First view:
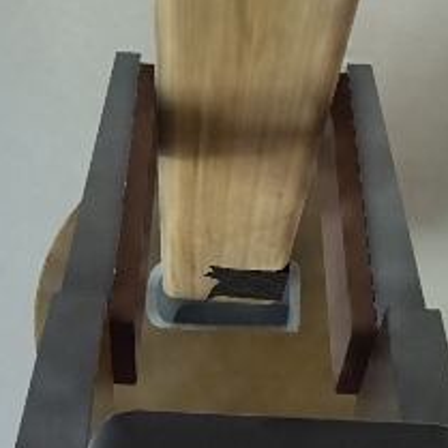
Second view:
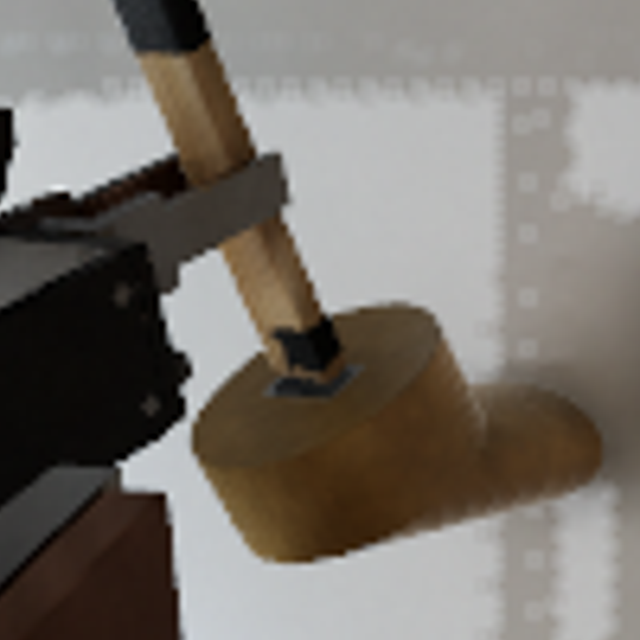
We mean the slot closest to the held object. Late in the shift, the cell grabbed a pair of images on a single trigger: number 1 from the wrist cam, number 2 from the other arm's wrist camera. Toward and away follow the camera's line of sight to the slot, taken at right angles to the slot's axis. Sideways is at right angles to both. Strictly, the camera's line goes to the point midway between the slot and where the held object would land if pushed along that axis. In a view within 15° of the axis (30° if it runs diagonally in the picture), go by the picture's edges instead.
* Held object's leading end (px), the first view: [221, 281]
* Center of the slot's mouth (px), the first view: [222, 293]
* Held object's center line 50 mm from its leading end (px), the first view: [233, 174]
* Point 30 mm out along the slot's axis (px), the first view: [207, 233]
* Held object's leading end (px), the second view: [310, 369]
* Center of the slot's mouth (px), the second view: [311, 381]
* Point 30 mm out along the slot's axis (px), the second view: [269, 300]
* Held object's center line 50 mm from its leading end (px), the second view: [252, 235]
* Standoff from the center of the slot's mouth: 3 mm
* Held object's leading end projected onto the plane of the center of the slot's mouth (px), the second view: [314, 378]
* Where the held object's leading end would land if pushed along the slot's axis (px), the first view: [222, 287]
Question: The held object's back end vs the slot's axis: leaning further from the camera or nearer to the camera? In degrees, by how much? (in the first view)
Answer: Nearer, 4°
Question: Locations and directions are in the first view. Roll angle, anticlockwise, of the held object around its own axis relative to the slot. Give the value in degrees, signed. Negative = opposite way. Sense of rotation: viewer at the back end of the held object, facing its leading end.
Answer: 0
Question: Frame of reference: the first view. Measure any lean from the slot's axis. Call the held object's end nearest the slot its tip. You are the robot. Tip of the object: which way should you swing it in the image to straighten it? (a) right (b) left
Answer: a
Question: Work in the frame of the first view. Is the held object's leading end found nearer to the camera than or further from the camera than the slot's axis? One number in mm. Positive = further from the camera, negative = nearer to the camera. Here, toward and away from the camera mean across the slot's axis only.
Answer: 2
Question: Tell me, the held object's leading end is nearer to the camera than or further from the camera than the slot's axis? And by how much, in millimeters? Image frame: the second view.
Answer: Further, 1 mm
